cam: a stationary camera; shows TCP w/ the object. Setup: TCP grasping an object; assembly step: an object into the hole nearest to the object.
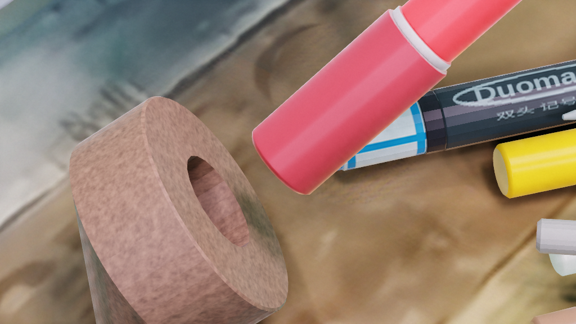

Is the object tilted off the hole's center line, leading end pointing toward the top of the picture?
no

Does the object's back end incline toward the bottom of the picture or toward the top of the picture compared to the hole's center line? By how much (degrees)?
9° up

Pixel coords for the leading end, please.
(278, 164)

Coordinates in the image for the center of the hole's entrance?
(218, 201)

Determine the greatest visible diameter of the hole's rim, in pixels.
106

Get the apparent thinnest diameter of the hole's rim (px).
34

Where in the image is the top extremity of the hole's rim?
(190, 156)

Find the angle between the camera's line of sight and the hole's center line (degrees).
72

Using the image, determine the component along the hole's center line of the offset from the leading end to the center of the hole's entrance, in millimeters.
17.2

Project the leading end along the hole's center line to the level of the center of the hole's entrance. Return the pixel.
(218, 201)

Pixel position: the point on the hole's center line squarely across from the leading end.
(278, 164)
